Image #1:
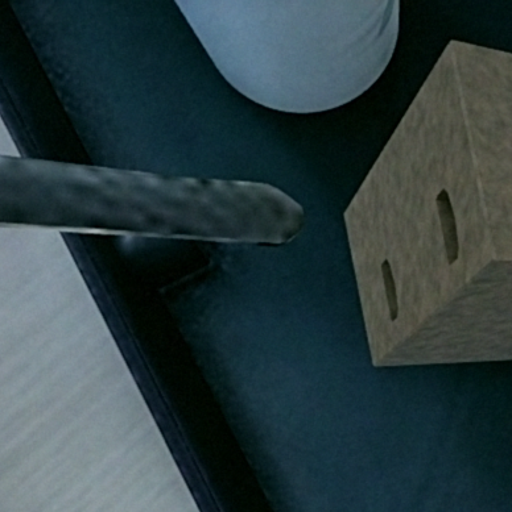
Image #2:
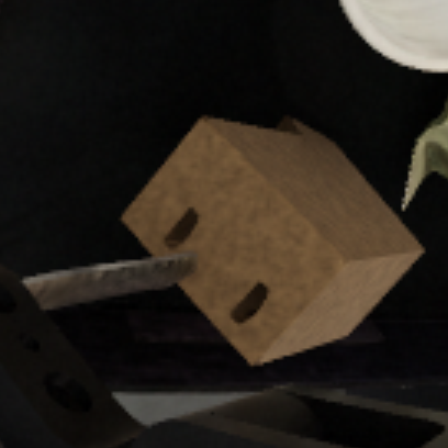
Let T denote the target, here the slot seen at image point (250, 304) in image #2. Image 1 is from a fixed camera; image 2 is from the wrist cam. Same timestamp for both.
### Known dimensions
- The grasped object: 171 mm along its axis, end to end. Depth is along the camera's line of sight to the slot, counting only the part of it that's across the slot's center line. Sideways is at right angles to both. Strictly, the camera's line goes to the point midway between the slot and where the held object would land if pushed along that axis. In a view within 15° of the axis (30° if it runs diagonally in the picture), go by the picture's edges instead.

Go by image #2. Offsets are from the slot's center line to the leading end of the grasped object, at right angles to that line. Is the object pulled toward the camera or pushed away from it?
pushed
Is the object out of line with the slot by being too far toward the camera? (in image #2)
No
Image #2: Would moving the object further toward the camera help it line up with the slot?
Yes
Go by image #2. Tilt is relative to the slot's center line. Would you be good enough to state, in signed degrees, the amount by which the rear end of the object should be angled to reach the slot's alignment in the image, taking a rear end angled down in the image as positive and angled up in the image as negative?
-3.4°
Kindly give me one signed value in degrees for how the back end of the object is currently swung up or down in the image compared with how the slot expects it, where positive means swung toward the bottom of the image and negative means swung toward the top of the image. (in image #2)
+3.4°
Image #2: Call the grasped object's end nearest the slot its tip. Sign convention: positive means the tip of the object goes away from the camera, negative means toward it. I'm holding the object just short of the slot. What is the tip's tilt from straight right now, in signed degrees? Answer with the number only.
2.2
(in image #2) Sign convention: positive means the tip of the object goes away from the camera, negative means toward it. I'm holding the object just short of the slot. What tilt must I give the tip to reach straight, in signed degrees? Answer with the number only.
-2.2
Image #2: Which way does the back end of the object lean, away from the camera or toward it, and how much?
Toward the camera, 2.2 degrees.
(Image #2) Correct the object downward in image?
Yes
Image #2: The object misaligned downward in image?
No
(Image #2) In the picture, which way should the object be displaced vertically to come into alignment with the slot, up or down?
Down
